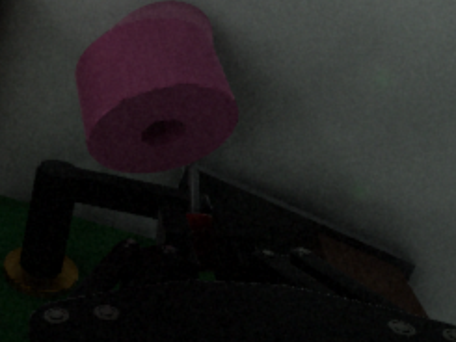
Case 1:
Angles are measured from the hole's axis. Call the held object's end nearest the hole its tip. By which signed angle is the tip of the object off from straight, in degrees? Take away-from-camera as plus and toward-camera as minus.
-13°
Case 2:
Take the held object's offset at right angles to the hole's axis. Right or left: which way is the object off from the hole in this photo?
It's off to the right.
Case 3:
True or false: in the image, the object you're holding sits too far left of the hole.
False
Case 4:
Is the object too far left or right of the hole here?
right
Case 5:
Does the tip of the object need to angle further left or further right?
Further left
